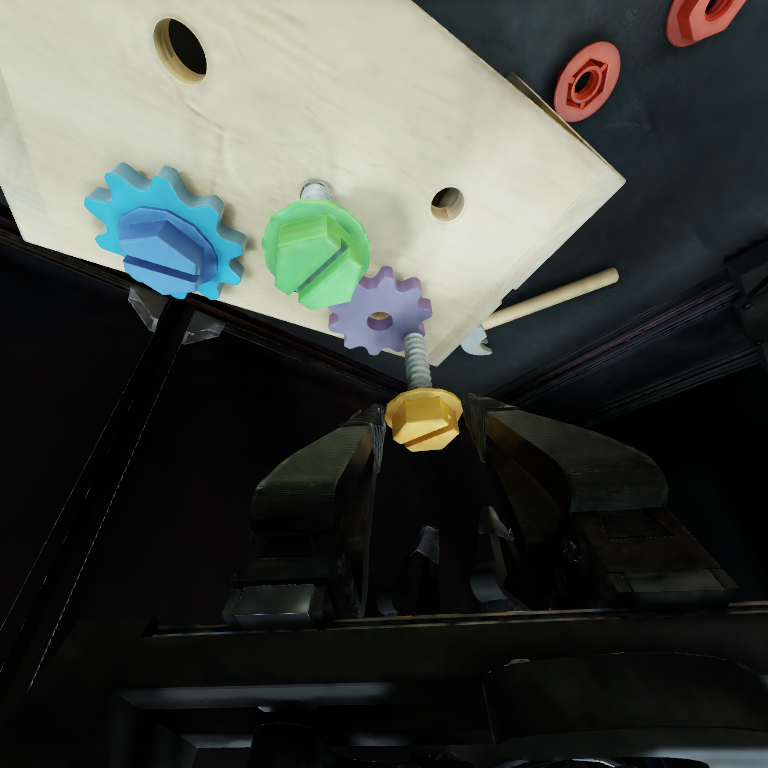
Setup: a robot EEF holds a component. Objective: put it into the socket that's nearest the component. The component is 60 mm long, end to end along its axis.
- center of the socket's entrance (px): x=379, y=321
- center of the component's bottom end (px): x=413, y=339
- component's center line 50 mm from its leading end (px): x=422, y=417
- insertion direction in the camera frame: [-0.04, -0.82, 0.57]
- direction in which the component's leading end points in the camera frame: [-0.02, -0.76, 0.65]
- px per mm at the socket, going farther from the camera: 1.4
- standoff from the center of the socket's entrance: 4.0 mm
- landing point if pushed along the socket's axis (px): x=412, y=334
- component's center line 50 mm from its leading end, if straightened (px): x=424, y=423
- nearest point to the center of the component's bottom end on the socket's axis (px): x=380, y=327
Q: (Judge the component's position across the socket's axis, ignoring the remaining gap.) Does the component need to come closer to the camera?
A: Yes.
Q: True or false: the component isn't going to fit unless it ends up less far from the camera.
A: True
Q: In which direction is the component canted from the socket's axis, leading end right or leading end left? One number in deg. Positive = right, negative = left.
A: 1
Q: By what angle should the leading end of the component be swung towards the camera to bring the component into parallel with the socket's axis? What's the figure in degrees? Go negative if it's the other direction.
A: 6
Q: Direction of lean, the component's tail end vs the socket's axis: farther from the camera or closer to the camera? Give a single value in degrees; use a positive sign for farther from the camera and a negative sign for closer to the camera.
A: -6
